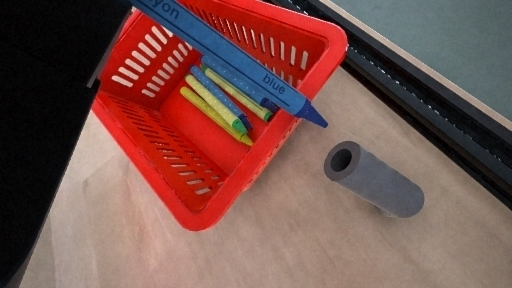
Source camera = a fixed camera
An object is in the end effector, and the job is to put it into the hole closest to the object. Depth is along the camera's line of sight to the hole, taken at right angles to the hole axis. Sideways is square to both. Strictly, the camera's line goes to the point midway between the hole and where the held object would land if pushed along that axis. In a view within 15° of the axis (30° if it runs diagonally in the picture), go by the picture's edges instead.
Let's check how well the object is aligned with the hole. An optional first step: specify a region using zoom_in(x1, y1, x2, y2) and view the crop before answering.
zoom_in(240, 40, 380, 180)
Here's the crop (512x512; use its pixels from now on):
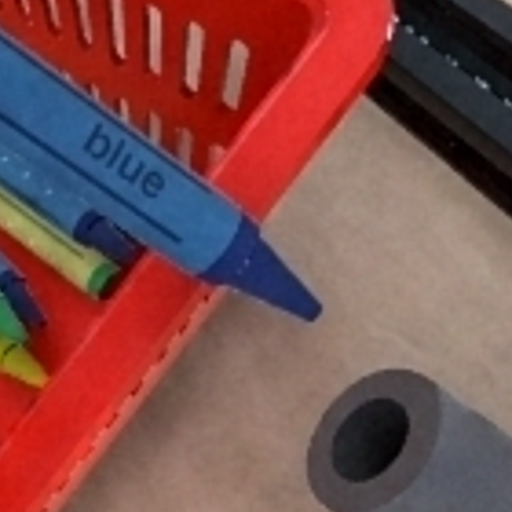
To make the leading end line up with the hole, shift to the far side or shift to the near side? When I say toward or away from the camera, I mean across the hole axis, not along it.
near side
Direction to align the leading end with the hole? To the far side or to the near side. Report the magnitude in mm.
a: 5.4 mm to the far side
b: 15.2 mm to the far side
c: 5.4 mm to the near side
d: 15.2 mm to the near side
c
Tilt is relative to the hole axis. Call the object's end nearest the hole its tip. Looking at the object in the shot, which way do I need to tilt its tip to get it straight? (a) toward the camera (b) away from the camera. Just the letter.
b
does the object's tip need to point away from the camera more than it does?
yes
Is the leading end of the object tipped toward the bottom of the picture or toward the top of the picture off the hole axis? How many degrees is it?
1° down
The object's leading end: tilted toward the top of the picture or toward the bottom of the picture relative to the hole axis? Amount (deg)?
1° down
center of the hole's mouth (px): [368, 439]
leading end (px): [317, 314]
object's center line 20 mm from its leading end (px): [164, 205]
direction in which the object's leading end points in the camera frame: [0.82, 0.49, 0.29]
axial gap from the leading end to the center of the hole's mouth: 10.1 mm
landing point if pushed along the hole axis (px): [384, 360]
